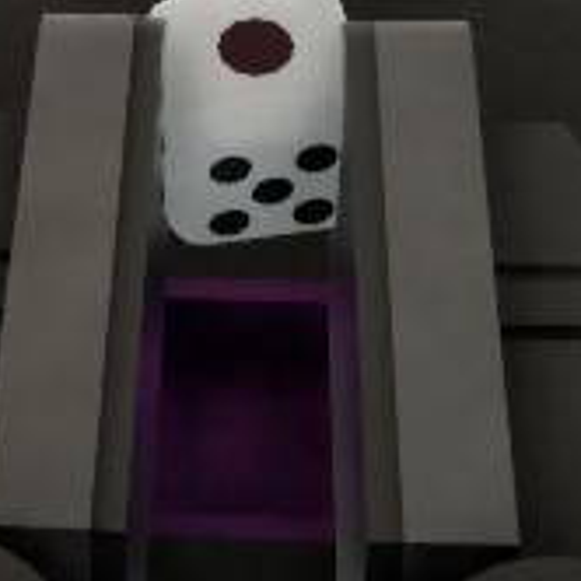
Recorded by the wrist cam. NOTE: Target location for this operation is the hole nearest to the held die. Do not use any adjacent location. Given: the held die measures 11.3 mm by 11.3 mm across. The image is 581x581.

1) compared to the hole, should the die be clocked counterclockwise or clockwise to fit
clockwise

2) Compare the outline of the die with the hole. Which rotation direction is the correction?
Clockwise

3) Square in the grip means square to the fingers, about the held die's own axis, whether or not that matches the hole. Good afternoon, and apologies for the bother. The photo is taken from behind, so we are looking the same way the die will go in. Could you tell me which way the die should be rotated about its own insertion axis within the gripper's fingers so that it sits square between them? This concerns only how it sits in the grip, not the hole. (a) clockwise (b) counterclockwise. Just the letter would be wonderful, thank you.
a

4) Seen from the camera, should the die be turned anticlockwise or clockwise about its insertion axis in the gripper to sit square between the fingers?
Clockwise

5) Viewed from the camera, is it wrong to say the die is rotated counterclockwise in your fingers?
No

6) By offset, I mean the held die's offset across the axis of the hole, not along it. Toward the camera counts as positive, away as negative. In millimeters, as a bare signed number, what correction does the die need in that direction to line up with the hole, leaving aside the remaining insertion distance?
5.4

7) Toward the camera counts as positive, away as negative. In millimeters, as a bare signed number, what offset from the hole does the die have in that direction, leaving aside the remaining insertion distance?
-5.4

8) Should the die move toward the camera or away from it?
toward
